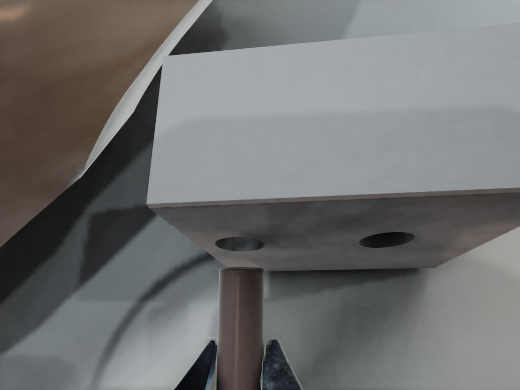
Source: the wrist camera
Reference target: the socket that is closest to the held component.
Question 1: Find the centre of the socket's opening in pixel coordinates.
[240, 244]

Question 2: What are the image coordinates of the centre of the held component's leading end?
[241, 268]

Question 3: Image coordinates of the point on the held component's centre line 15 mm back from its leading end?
[241, 326]

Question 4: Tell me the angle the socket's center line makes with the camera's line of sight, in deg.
78

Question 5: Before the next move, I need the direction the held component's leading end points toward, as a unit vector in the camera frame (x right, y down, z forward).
[0.00, -0.99, 0.16]

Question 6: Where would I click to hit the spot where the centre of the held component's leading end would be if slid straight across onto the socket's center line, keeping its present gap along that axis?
[239, 269]

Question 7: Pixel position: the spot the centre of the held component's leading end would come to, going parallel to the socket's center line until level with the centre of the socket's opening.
[242, 243]

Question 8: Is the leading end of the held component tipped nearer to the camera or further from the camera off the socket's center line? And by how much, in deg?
11° nearer

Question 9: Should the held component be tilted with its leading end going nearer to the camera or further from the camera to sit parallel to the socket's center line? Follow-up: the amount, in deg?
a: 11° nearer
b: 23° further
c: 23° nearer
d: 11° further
d

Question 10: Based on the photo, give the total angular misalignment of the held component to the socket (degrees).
11
